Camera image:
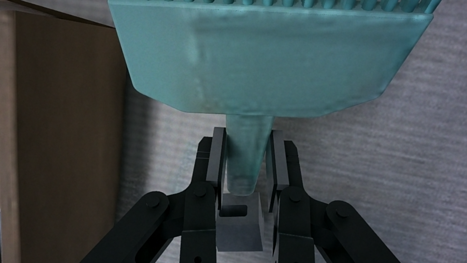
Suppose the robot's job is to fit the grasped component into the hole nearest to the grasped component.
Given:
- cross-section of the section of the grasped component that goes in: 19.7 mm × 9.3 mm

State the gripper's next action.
Tilt the grasped component's tail end 8.2° to the left and 13.5° away from the viewer, pivoting on its leading end. Shift the grasped component 8 mm to the left and 4 mm away from the viewer. Then guide it straight in.

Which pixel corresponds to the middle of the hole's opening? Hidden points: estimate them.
(233, 210)

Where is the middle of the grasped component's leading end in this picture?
(240, 190)

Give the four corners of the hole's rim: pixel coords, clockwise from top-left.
(220, 205), (247, 204), (247, 216), (218, 217)

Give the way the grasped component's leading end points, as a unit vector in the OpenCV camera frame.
[-0.04, 0.64, 0.77]

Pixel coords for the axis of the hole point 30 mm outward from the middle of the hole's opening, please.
(227, 183)

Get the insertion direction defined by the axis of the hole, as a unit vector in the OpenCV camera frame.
[0.14, 0.77, 0.62]

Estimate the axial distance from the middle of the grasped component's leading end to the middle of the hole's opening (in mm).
24

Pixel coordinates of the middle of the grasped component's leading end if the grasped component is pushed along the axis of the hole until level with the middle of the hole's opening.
(244, 213)
